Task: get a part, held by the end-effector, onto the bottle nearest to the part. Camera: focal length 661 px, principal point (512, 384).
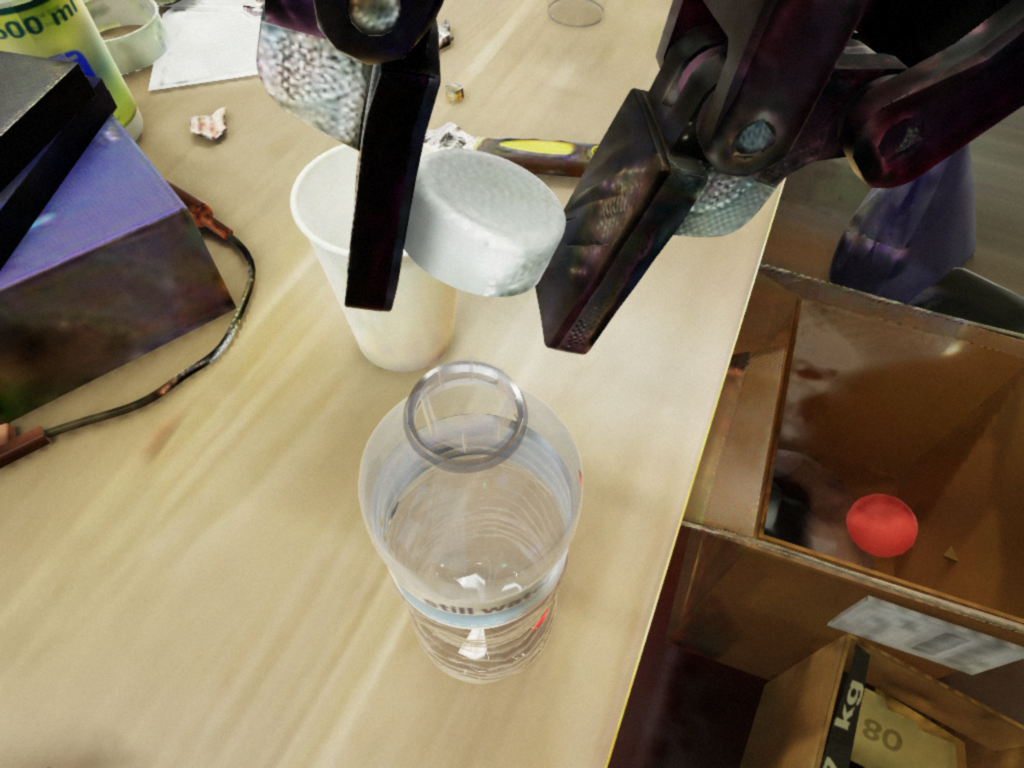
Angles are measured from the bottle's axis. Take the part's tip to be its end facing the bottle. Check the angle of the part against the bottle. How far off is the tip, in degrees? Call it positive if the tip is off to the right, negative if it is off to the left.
-18.2°
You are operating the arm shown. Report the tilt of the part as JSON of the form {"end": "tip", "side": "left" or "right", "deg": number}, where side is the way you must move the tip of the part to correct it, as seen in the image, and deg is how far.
{"end": "tip", "side": "right", "deg": 18.2}
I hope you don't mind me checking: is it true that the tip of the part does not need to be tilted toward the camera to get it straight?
Yes
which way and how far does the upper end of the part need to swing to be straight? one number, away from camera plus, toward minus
-8.8°
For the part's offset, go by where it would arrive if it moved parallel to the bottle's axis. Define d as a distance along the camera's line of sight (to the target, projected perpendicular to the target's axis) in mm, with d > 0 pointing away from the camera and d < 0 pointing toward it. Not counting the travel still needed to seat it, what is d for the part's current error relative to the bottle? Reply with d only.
1
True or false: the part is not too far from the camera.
False
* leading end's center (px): (472, 245)
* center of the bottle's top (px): (467, 394)
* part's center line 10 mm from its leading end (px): (489, 194)
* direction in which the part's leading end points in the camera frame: [-0.32, 0.66, 0.68]
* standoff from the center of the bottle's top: 44 mm
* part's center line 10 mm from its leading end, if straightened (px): (470, 198)
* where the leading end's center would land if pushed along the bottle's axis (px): (477, 389)
